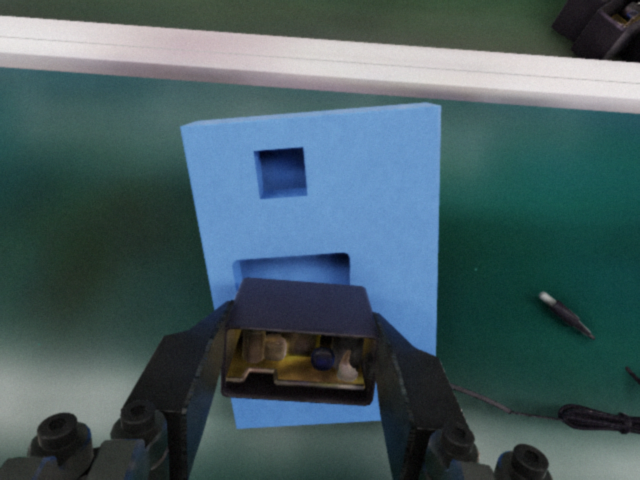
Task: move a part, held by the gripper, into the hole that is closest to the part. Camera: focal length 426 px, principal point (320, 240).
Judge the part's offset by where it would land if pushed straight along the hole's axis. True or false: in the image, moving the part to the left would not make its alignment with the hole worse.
True
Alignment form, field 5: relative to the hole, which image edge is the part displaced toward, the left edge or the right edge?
Right edge
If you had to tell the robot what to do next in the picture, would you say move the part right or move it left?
I'd say move it left.
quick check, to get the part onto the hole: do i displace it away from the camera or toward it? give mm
toward the camera, 1.4 mm
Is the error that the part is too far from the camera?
Yes
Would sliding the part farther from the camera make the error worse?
Yes
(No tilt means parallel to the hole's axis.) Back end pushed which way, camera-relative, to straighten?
Away from the camera.
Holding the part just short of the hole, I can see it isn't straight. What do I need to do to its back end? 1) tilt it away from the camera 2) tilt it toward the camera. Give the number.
1
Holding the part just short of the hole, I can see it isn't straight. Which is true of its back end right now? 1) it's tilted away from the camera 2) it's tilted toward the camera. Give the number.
2
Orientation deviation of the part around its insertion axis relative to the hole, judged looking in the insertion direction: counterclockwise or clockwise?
clockwise
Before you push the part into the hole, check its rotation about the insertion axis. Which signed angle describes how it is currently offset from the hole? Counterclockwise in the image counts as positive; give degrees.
-9.7°
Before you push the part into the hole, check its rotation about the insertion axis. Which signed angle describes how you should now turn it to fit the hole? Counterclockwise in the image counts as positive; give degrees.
+9.7°
